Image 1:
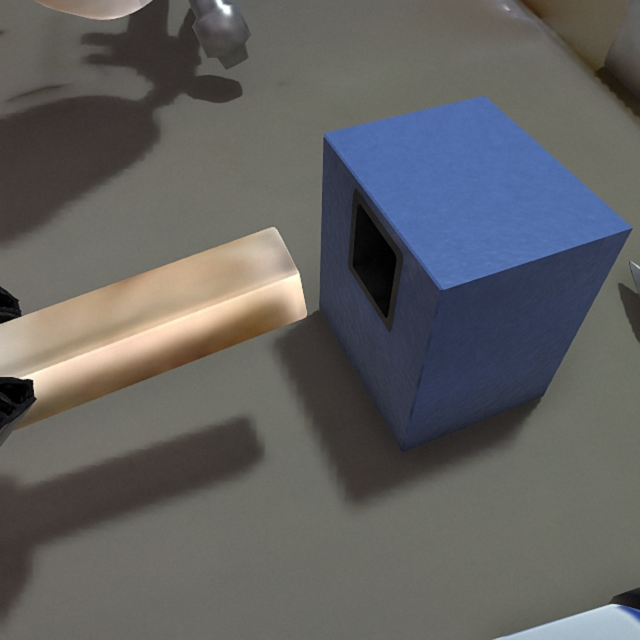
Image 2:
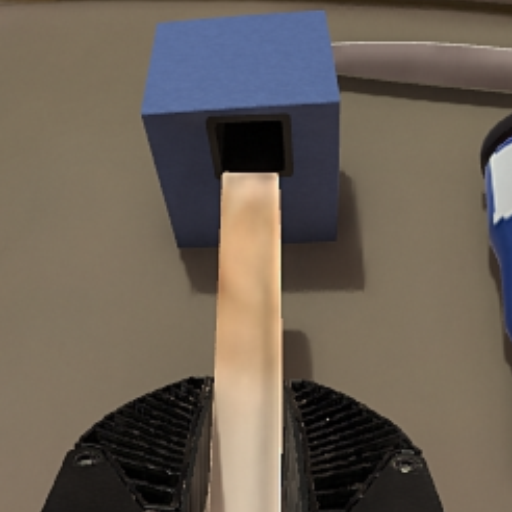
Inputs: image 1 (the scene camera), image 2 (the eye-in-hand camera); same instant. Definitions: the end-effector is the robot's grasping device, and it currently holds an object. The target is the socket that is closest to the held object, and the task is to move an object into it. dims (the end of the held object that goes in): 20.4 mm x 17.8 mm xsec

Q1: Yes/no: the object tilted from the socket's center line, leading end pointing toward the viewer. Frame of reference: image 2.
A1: yes

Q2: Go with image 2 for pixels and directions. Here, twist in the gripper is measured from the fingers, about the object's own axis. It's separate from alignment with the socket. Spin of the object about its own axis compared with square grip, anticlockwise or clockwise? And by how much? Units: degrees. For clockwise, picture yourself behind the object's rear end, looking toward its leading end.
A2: anticlockwise, 2 deg

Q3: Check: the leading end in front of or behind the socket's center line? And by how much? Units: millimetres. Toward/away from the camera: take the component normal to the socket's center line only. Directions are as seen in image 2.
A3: in front, 6.1 mm

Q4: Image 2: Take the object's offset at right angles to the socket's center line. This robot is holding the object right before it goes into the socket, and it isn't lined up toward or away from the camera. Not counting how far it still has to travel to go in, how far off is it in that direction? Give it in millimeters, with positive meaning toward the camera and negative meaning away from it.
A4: +6.1 mm

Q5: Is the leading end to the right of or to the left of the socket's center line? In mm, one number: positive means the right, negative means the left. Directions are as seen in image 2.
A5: 0.1

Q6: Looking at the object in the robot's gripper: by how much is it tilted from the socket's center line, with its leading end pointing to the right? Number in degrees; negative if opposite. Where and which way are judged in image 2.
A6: 1
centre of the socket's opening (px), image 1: x=372, y=261
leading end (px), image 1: x=292, y=271
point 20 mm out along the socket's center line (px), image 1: x=307, y=281
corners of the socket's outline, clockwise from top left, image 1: x=357, y=200, x=397, y=255, x=387, y=320, x=352, y=266
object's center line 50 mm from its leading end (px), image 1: x=108, y=342
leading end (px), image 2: x=251, y=188
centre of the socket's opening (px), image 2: x=251, y=147
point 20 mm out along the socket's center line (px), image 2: x=251, y=190
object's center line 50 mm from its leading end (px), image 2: x=248, y=334
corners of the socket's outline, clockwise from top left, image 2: x=213, y=123, x=282, y=118, x=285, y=171, x=222, y=174
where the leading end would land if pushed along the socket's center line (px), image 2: x=251, y=135
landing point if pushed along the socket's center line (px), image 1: x=375, y=247

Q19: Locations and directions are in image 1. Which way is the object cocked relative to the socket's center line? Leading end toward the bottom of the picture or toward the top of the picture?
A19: up
